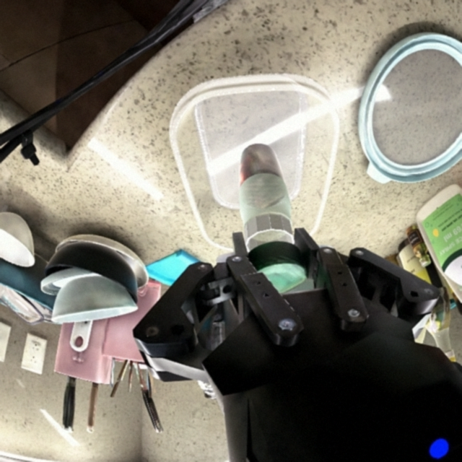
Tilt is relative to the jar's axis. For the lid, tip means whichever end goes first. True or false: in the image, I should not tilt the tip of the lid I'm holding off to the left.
True
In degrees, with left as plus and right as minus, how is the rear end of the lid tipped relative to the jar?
-4°
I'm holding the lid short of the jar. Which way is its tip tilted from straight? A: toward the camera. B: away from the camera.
B
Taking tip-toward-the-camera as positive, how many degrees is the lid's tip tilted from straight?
-6 degrees
